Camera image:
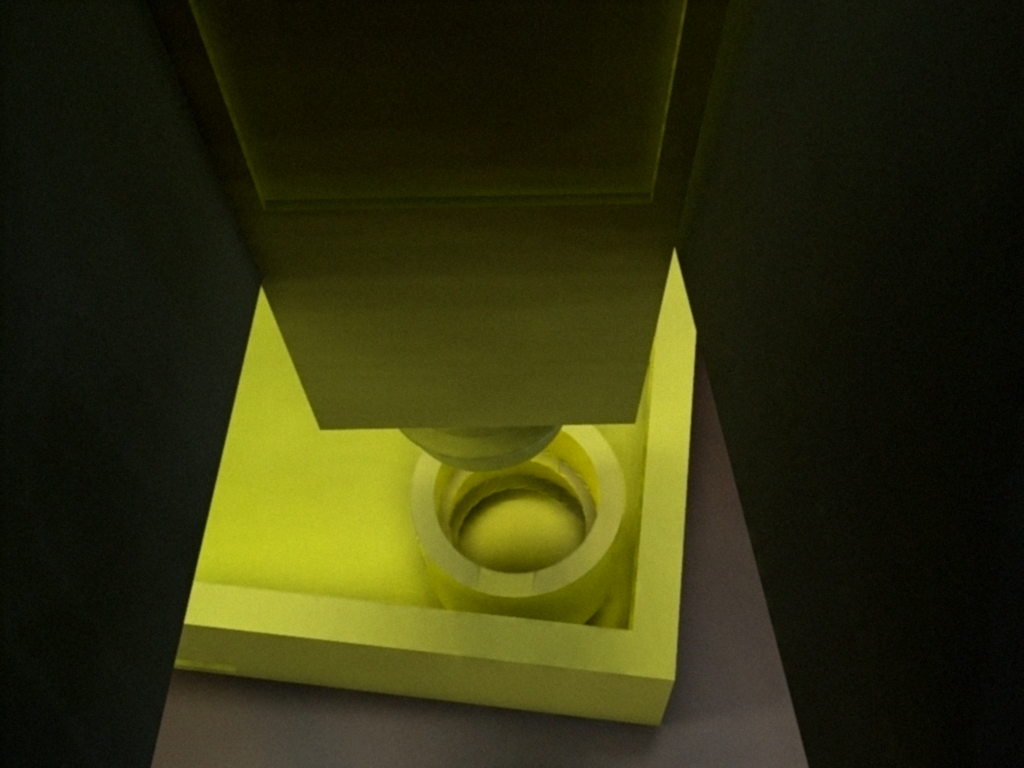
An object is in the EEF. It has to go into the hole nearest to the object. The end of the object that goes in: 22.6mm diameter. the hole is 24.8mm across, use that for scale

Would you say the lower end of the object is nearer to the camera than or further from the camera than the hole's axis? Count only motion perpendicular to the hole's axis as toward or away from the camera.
nearer
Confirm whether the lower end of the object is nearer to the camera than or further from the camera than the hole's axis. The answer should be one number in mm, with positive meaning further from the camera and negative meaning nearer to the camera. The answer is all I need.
-2.4
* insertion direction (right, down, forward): [0.04, 0.47, 0.88]
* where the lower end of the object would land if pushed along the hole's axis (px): [501, 510]
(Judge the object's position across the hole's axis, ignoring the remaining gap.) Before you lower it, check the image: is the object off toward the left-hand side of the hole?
Yes
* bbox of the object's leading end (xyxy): [399, 319, 571, 475]
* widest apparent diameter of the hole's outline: 167 px
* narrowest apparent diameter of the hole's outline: 154 px
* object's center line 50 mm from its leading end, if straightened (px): [447, 112]
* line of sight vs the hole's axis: 23°
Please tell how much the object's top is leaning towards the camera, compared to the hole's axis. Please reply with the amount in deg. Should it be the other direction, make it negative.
3
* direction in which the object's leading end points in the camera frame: [0.01, 0.43, 0.90]
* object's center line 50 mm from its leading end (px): [467, 135]
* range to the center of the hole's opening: 17.3 cm
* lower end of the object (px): [485, 394]
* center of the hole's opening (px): [516, 493]
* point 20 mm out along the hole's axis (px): [510, 435]
